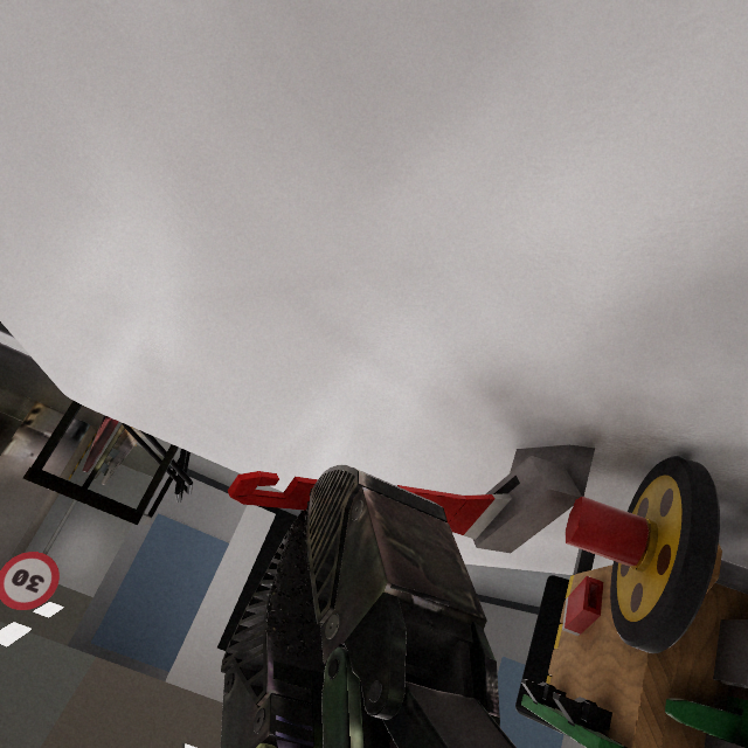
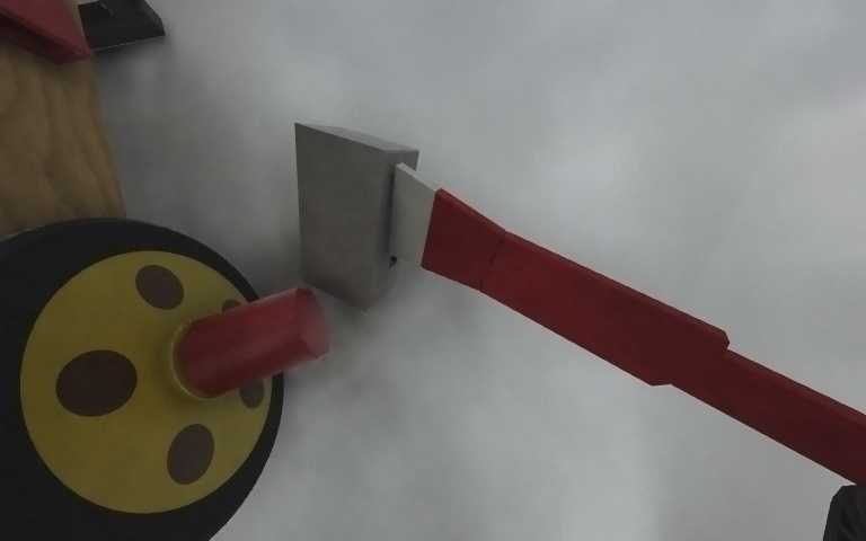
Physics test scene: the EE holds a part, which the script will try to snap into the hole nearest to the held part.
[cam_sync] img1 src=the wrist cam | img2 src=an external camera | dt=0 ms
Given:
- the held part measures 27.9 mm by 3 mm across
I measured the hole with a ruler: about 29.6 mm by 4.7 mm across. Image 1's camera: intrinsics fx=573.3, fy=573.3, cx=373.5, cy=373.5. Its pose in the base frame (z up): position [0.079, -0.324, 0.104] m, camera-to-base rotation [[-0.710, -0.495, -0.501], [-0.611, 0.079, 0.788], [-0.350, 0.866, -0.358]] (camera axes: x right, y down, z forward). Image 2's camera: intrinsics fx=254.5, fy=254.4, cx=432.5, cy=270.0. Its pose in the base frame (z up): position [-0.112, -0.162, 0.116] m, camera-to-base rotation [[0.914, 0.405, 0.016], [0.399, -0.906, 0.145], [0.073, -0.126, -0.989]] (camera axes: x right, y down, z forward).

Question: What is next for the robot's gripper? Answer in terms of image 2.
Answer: Tilt the part's back end 6° toward the top of the picture and 5° to the far side, pivoting on its leading end. Twist it 11° clockwise, as seen from its back end. Move the part 2.9 mm toward the bottom of the picture and 8.8 mm to the far side. Then guide it straight in.
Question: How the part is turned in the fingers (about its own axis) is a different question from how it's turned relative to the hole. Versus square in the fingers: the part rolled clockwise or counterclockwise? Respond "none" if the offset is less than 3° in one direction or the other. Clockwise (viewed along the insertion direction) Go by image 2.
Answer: none
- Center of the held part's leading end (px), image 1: (491, 516)
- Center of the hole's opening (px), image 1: (496, 497)
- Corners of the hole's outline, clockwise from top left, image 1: (473, 510), (516, 474), (520, 483), (477, 519)
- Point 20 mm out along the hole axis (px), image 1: (467, 490)
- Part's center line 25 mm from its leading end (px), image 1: (460, 513)
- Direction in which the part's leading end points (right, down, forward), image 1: [0.69, 0.24, 0.68]
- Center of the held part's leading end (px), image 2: (394, 213)
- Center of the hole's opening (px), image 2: (399, 226)
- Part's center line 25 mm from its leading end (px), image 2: (473, 254)
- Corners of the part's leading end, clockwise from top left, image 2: (394, 164), (402, 161), (393, 250), (387, 254)
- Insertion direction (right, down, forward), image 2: [-0.91, -0.37, 0.21]
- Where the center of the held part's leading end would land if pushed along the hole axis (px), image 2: (390, 212)
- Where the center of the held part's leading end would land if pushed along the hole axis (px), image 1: (493, 517)
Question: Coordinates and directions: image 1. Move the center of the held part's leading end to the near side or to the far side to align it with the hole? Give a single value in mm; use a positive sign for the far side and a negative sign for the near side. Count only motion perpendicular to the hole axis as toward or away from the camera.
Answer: 0.4
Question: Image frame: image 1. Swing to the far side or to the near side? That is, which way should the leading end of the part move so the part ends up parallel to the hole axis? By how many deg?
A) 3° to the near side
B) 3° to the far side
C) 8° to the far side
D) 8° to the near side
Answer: D
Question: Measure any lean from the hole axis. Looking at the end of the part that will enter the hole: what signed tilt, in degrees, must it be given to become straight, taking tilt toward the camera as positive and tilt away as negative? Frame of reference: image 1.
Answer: 8°
